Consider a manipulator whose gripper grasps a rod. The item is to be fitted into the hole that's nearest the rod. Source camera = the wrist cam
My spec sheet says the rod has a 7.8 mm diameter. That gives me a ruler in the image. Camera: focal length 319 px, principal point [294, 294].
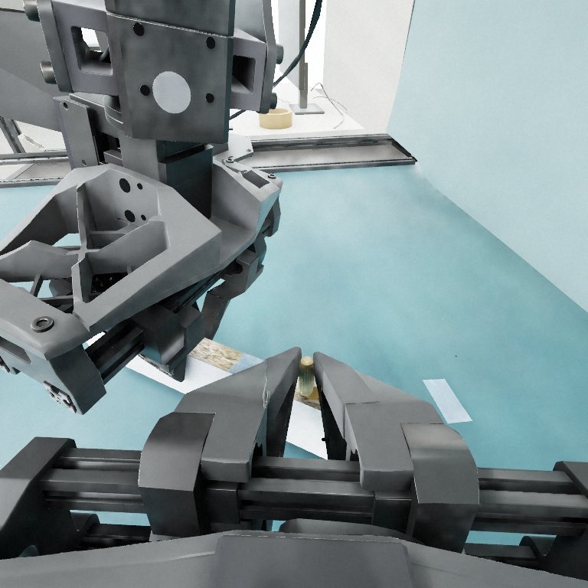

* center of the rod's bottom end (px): [305, 391]
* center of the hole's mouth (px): [312, 393]
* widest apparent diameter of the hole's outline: 15 px
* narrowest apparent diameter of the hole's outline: 13 px
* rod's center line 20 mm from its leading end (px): [306, 366]
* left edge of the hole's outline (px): [305, 392]
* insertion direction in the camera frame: [0.00, 0.76, 0.65]
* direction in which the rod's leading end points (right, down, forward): [-0.01, 0.79, 0.61]
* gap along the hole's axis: 1.2 mm
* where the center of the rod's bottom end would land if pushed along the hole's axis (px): [305, 392]
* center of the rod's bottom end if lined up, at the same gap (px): [312, 391]
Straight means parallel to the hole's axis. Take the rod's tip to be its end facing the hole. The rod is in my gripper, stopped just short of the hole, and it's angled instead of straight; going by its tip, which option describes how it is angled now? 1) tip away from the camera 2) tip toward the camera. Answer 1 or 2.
2
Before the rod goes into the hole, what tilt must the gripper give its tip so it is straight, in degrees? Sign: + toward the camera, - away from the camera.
-3°
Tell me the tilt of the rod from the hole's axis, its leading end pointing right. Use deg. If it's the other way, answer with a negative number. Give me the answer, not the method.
0
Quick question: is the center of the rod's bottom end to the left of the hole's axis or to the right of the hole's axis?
left
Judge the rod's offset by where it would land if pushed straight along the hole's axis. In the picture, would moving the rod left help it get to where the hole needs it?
No
